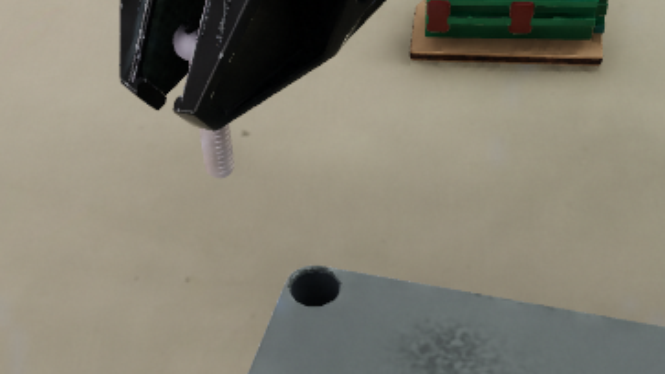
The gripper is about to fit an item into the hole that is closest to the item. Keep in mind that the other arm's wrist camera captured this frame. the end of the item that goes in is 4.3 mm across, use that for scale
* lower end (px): [220, 171]
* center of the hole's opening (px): [315, 286]
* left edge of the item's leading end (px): [205, 172]
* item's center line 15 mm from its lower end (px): [208, 84]
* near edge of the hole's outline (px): [317, 305]
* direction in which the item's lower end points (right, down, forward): [0.04, 0.65, 0.76]
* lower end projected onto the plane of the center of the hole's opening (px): [240, 307]
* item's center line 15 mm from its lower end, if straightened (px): [208, 85]

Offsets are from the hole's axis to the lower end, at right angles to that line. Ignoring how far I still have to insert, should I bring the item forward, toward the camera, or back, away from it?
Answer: I should bring it back.
